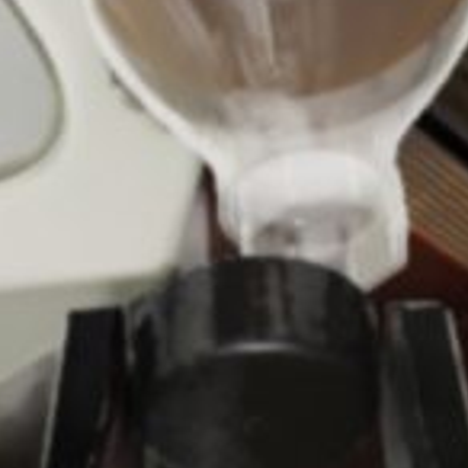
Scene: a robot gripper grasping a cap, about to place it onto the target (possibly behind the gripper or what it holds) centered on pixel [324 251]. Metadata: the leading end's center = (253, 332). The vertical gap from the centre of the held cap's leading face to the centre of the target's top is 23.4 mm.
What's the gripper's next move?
Move the cap 10.1 mm right and 14.0 mm away from the camera. Then push it straight on.
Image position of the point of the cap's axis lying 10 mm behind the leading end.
(257, 400)
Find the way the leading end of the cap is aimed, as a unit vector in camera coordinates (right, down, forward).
[0.01, -0.75, 0.66]
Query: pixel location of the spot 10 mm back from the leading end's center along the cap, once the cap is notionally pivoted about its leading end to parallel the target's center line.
(258, 400)
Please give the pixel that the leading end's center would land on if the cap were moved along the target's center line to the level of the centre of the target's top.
(244, 192)
